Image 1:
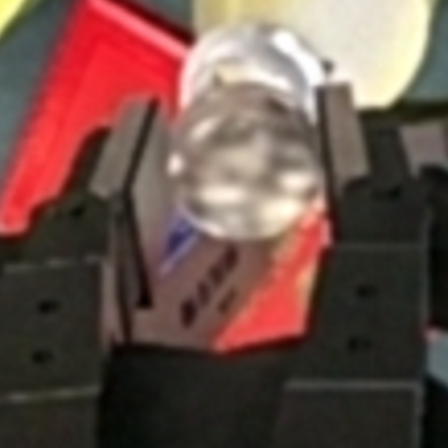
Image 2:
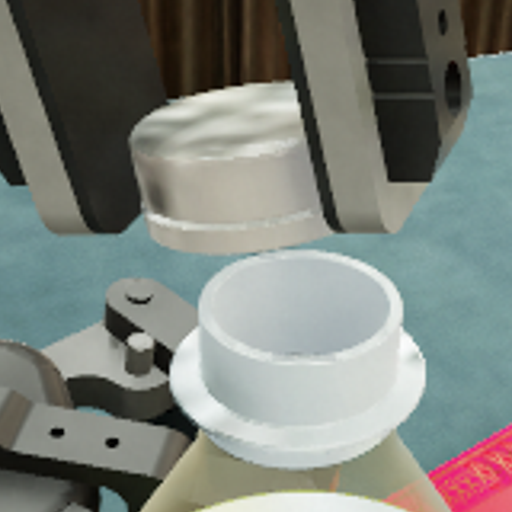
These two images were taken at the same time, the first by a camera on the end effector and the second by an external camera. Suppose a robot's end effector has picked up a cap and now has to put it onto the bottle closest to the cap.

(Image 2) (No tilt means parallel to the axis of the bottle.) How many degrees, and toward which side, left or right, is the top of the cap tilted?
11.9 degrees, left
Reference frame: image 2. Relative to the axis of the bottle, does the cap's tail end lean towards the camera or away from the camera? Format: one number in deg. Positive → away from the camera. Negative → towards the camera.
12.4
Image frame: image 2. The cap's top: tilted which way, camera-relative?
Away from the camera.
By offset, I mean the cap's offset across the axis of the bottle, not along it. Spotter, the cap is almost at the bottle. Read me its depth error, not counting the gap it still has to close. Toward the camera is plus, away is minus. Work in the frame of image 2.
-2.5 mm
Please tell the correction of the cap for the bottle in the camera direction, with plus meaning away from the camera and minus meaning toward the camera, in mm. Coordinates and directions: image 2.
-2.5 mm
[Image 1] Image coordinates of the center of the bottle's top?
[239, 114]
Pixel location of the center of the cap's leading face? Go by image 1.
[244, 145]
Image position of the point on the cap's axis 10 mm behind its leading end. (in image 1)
[243, 174]
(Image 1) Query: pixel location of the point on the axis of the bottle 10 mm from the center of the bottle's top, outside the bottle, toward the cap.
[223, 134]
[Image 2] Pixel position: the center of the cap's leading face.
[268, 208]
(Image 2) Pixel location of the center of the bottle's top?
[302, 302]
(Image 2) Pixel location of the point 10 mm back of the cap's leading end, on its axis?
[252, 132]
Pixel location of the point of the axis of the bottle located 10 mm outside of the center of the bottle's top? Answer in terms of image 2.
[304, 238]
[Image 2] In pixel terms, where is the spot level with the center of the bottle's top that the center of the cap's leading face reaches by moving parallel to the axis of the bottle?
[267, 290]
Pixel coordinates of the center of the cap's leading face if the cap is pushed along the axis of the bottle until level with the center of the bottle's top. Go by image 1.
[263, 119]
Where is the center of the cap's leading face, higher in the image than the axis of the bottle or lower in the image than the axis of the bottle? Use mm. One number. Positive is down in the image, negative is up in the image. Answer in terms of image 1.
0.5
